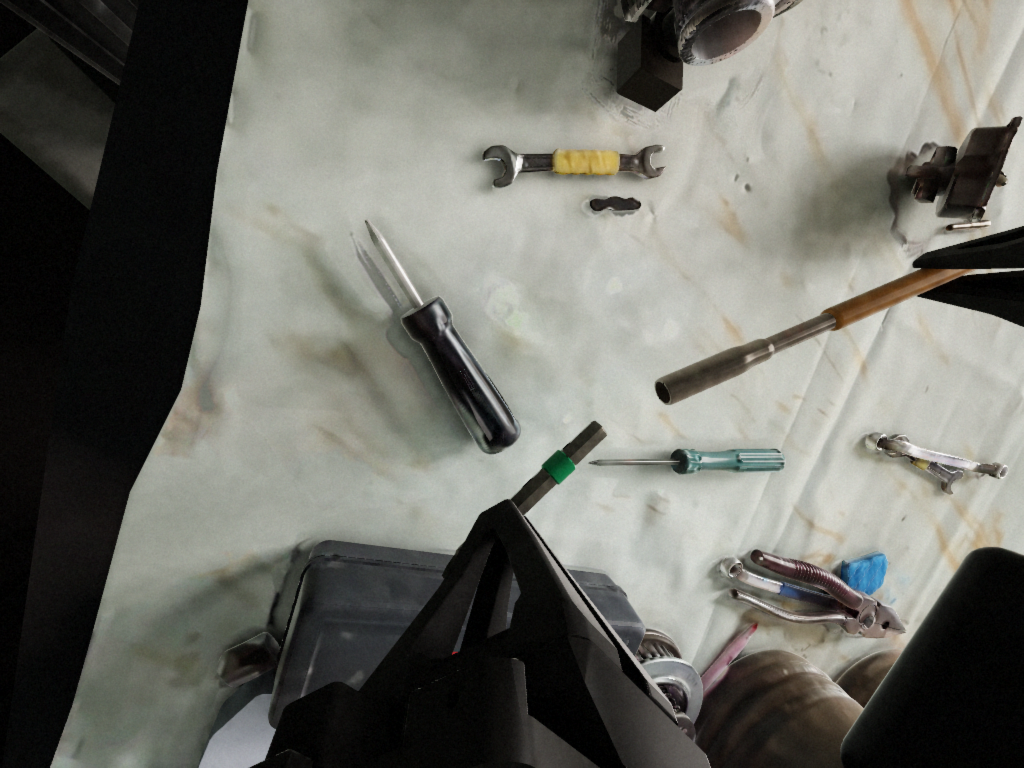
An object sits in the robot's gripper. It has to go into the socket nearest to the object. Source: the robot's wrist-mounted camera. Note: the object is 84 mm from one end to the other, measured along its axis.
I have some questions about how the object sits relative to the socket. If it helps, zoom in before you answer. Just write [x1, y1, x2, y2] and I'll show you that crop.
[510, 320, 730, 540]
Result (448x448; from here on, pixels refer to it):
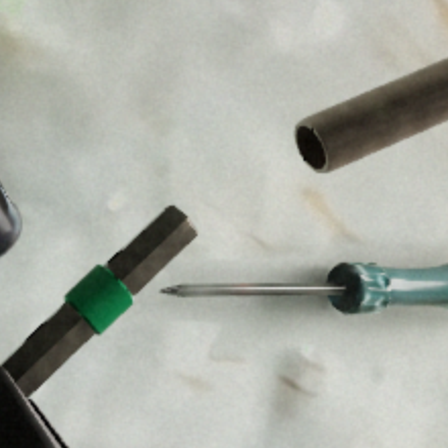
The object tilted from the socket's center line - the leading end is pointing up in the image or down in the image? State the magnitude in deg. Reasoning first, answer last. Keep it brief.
Leading end at (183, 218)
30 mm back along its center line: (74, 322)
If it were straight, that would be at (47, 277)
The difference has a component of 52.5 px down in the image
At about 5.24 px/mm, that's 52.5 / 5.24 = 10.0 mm
Its rear end leans asin(10.0 / 30) = 19° that way, so its leading end points up in the image
Answer: Up, 19 degrees
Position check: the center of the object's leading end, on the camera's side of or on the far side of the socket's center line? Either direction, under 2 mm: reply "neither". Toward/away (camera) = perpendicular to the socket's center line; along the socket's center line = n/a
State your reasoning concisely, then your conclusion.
Leading end at (183, 218), socket at (310, 147)
Gap along the axis ≈ 31.5 mm
Pushed straight in, it lands at (318, 160)
Its miss has a component of 1.8 px towards the camera
Scale that way ≈ 2.29 px/mm
Offset = 1.8 / 2.29 = 0.8 mm
Answer: neither
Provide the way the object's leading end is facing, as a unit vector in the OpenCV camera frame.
[0.74, -0.66, 0.15]
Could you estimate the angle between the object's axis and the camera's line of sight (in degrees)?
77 degrees
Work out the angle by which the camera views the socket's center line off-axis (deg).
63 degrees
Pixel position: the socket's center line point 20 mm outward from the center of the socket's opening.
(226, 183)
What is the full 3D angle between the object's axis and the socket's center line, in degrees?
20 degrees
